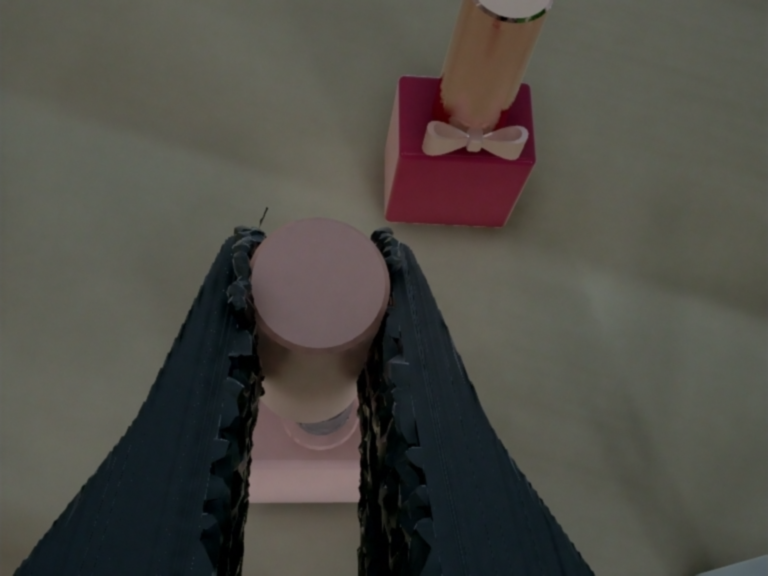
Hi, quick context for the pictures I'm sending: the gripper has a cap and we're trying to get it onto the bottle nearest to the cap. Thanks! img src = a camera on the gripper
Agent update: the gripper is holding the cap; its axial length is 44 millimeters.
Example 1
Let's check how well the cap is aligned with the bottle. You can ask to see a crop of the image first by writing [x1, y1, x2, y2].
[140, 140, 450, 450]
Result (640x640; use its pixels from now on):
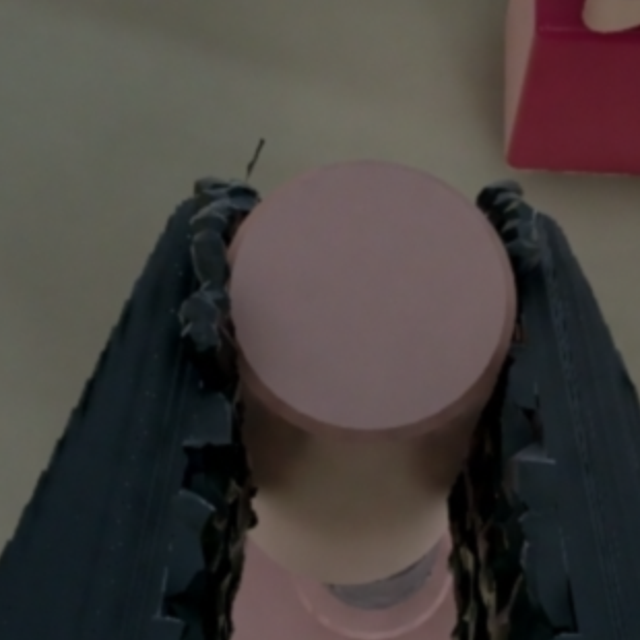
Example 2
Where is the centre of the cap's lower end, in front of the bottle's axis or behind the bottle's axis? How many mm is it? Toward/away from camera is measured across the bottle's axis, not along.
1.9 mm in front
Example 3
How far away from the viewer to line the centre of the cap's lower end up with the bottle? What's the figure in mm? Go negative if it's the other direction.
1.9
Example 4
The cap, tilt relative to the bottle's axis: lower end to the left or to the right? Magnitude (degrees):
0.8° left
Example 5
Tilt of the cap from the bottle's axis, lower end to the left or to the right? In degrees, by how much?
0.8° left
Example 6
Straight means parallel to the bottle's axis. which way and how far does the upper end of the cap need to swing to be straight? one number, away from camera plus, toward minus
+6.3°
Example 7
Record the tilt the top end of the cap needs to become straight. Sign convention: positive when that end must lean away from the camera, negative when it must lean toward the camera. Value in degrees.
6.3°
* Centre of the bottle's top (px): [376, 524]
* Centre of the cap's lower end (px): [346, 467]
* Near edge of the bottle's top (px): [370, 583]
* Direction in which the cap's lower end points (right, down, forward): [-0.11, 0.28, 0.95]
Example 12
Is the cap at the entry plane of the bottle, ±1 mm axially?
No
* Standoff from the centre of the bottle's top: 20.5 mm
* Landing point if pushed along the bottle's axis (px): [340, 542]
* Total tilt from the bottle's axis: 6.3°
